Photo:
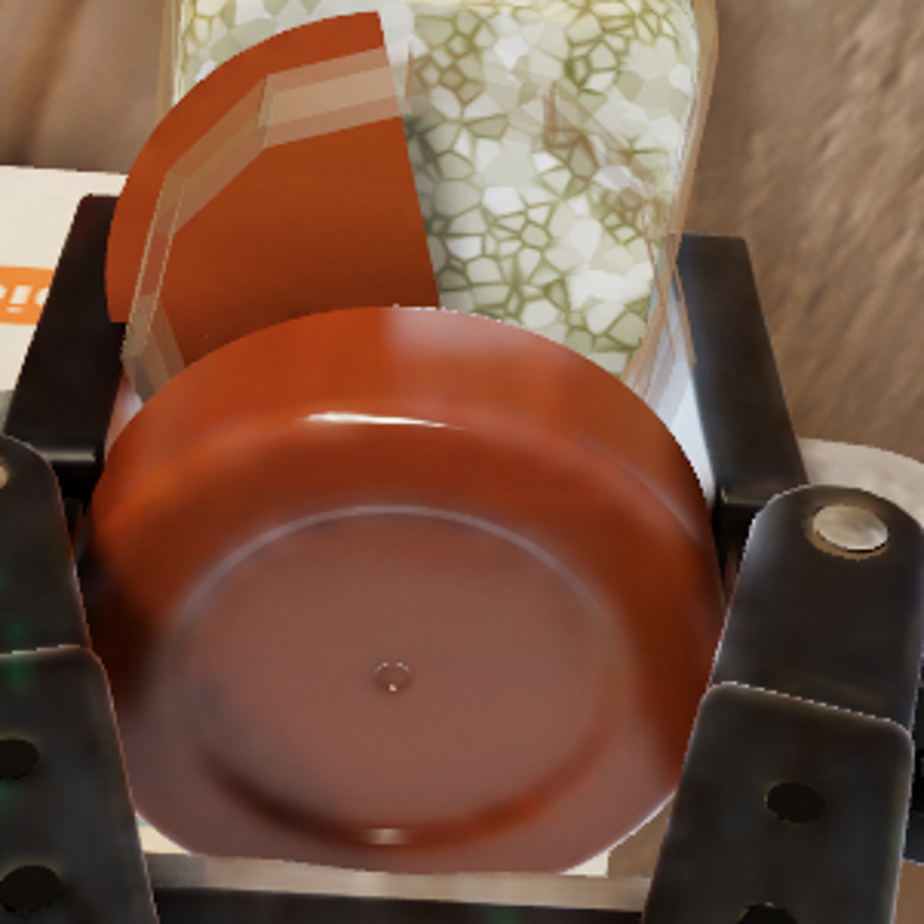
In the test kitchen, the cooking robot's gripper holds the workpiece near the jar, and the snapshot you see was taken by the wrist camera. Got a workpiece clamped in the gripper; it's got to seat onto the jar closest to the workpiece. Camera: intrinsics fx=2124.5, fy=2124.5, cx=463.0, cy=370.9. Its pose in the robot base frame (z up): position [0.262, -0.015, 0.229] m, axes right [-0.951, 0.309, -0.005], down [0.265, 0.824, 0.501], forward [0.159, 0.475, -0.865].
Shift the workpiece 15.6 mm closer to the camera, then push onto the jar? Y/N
No. Swing the workpiece's tail end 4° closer to the camera, pivoting on its leading end. Then make that move, and slide it straight on.
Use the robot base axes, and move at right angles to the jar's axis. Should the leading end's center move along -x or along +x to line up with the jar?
-x
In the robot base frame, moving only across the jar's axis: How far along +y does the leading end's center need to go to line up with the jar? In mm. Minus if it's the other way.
-14.6
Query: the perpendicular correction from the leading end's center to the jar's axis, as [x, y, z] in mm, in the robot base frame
[-5.5, -14.6, 0.0]
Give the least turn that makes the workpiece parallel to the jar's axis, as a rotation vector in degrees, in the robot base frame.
[4, -1, 0]
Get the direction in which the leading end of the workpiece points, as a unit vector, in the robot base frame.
[-0.02, -0.06, -1.00]
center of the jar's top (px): (406, 361)
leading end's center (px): (397, 570)
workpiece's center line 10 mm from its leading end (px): (393, 665)
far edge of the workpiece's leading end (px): (385, 797)
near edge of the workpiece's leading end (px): (413, 301)
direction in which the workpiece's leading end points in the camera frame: [0.00, -0.56, 0.83]
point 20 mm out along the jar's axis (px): (396, 527)
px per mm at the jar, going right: 14.7
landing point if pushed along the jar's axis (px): (399, 550)
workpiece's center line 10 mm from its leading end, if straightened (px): (393, 657)
